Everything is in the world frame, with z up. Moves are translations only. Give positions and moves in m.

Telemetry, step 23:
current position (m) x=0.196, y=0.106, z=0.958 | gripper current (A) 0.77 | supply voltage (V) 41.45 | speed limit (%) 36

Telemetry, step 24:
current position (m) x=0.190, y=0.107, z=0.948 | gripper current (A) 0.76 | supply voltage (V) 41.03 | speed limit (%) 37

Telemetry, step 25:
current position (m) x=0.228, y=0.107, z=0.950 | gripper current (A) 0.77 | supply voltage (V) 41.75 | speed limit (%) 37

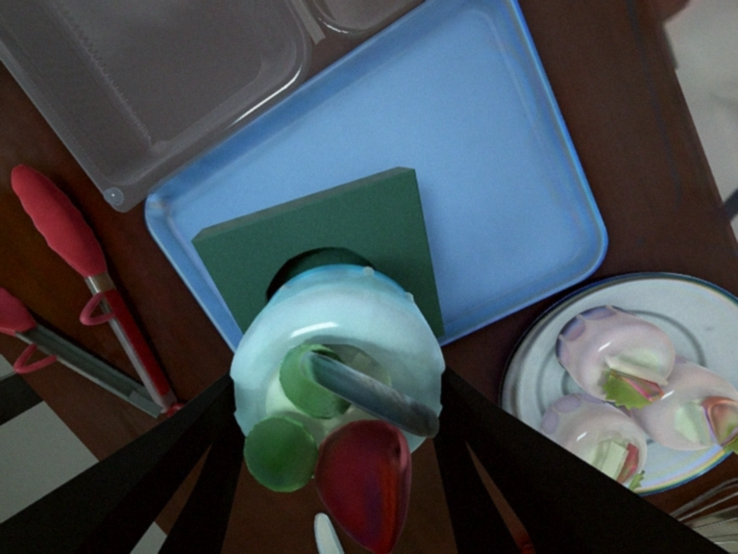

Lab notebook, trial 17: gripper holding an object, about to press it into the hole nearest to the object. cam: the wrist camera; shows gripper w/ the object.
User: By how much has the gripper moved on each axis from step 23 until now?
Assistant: x=0.032, y=0.001, z=-0.008
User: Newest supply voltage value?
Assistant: 41.75 V
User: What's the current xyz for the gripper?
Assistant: x=0.228, y=0.107, z=0.950
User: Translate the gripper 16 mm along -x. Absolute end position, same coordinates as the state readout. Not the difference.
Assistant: x=0.212, y=0.107, z=0.950
